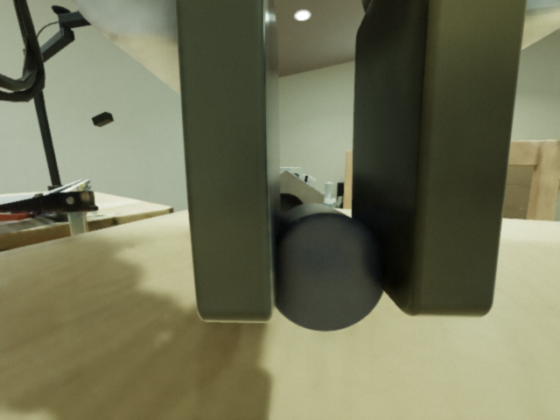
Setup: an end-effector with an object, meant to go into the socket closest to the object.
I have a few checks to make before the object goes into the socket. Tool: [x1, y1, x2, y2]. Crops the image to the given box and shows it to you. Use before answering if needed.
[200, 140, 380, 320]
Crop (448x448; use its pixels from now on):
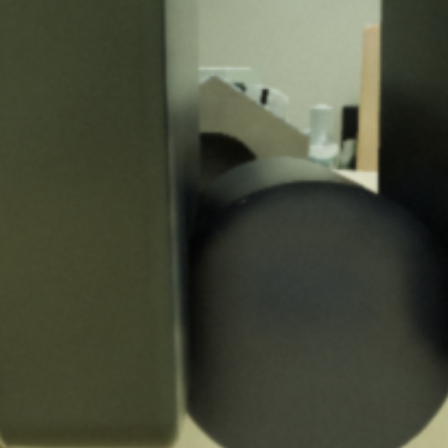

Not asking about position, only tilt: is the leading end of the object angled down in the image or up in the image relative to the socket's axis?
Down

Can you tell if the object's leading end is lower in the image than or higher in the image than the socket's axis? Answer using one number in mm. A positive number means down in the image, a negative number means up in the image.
-3.5

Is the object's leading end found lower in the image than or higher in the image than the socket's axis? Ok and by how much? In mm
3.5 mm higher
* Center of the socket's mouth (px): (209, 187)
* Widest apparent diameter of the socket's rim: 111 px
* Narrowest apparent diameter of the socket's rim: 107 px
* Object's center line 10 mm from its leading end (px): (298, 305)
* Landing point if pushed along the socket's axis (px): (243, 164)
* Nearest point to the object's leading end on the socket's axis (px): (211, 303)
